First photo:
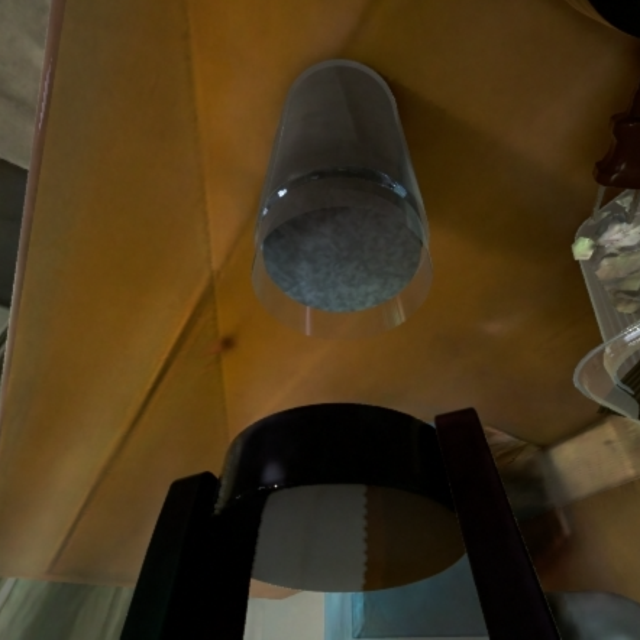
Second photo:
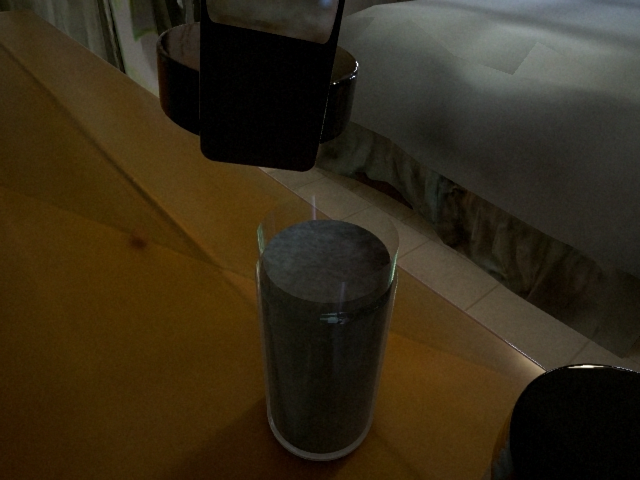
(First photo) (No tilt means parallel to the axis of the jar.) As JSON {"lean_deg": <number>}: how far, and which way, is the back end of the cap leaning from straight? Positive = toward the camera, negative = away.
{"lean_deg": 7}
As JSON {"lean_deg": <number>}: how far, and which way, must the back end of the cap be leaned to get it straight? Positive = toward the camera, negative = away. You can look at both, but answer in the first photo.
{"lean_deg": -7}
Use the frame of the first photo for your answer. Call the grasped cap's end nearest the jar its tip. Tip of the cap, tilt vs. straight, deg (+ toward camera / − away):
-7°
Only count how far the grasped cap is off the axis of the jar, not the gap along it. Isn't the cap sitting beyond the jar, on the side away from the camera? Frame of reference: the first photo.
Yes
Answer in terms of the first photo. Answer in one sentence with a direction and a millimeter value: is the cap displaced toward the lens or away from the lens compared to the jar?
It is displaced 18.9 mm away from the lens.
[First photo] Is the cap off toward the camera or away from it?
away
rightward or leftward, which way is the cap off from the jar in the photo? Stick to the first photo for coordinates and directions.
leftward
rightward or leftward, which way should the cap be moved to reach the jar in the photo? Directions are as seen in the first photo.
rightward
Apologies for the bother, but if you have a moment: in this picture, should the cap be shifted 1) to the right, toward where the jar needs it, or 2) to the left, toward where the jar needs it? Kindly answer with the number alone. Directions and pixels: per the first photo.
1
